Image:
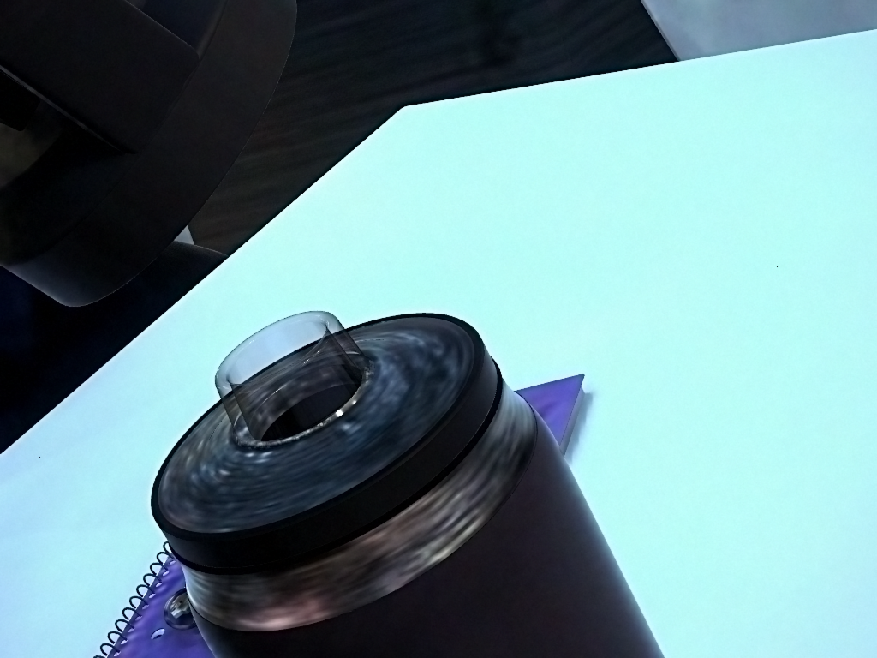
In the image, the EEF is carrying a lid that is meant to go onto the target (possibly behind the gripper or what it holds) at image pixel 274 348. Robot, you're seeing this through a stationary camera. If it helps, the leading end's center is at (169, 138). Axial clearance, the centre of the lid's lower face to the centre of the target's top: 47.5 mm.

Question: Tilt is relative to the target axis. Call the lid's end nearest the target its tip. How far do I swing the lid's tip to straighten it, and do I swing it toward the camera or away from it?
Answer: 6°, toward the camera
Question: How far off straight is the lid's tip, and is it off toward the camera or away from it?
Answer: 6°, away from the camera
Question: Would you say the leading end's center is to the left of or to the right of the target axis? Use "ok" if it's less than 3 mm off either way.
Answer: ok
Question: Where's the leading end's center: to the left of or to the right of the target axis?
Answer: right
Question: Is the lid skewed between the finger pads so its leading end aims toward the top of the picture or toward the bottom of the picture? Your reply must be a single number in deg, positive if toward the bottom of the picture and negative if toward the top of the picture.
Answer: 2
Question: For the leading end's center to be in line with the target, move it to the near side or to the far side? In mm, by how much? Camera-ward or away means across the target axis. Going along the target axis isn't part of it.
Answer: 2 mm to the near side
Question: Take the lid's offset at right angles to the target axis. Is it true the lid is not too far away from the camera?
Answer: No
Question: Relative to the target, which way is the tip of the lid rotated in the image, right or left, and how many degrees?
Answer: Right, 25 degrees
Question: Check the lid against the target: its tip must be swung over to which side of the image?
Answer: Left
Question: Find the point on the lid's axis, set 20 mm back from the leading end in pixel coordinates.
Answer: (83, 79)
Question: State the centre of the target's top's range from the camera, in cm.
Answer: 34.1 cm
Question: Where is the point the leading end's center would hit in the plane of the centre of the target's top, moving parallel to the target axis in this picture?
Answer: (282, 339)
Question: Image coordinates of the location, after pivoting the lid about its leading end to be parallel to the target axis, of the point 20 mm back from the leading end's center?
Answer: (117, 46)
